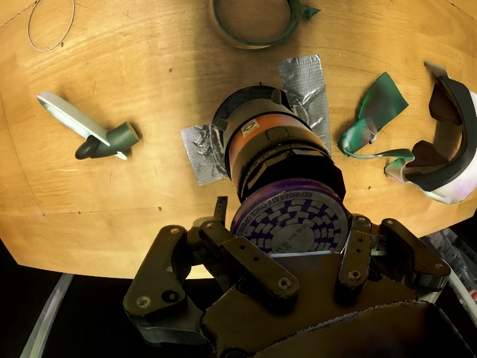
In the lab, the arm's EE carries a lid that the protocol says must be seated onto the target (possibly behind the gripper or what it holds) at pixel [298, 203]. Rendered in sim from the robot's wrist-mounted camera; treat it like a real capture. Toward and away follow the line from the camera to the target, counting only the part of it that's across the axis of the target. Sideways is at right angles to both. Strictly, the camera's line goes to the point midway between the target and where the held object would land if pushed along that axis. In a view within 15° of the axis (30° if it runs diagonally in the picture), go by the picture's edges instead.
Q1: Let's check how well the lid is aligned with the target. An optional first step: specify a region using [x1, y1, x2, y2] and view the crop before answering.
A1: [250, 110, 440, 300]
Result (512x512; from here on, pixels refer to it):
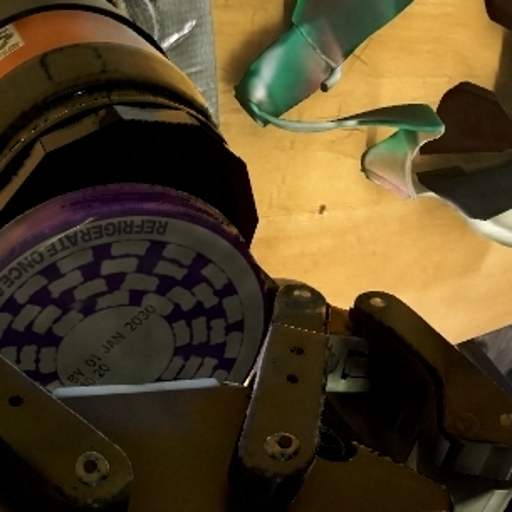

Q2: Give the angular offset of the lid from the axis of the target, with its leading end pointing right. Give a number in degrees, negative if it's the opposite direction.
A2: 0

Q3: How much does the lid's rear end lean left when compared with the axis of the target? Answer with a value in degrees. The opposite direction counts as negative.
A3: 0

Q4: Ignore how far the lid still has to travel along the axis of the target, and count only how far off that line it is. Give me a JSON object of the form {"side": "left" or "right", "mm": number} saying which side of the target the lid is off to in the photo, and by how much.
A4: {"side": "left", "mm": 11.2}

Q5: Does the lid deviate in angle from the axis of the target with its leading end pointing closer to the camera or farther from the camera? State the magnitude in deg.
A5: Farther, 6°

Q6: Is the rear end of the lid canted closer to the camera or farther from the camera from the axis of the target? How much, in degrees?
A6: Closer, 6°

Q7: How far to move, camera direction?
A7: 9.6 mm toward the camera.

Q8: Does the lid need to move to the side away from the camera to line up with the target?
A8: No

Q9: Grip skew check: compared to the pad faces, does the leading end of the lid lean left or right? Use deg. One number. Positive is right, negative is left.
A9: 0

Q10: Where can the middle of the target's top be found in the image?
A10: (130, 251)

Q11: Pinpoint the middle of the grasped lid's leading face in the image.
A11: (107, 331)

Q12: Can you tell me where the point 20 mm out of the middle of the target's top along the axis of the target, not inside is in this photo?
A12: (162, 312)

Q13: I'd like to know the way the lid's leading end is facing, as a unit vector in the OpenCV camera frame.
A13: [-0.02, -0.39, 0.92]

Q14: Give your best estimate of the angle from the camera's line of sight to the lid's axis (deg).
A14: 39°

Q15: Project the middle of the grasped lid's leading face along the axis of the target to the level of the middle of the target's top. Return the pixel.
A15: (97, 304)
